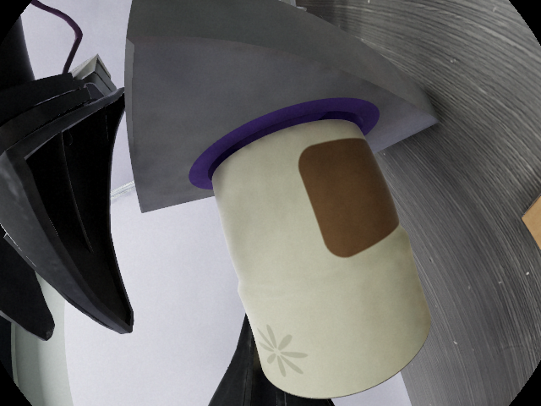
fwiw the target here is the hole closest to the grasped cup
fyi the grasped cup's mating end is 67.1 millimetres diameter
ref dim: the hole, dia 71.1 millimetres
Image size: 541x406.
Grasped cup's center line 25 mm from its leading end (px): [306, 211]

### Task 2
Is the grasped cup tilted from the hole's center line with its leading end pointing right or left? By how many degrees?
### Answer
1 degree right

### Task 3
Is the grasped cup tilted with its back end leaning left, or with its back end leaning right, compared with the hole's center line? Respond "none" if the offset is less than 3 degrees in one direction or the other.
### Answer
none

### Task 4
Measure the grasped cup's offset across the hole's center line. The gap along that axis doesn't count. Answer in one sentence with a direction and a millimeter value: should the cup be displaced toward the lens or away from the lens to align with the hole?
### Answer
It should be displaced 4.3 mm away from the lens.

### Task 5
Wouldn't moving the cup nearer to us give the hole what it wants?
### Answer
No
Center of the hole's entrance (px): [287, 154]
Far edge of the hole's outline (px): [293, 169]
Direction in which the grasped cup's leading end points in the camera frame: [-0.31, -0.95, 0.09]
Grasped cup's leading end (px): [286, 154]
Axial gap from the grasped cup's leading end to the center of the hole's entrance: 0.0010 m
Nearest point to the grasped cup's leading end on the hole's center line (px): [288, 156]

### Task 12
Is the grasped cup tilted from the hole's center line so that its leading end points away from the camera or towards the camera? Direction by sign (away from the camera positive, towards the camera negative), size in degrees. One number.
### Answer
0
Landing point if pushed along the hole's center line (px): [286, 152]

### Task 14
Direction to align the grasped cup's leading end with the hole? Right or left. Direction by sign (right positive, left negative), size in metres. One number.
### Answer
+0.0003
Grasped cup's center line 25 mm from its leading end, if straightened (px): [307, 211]
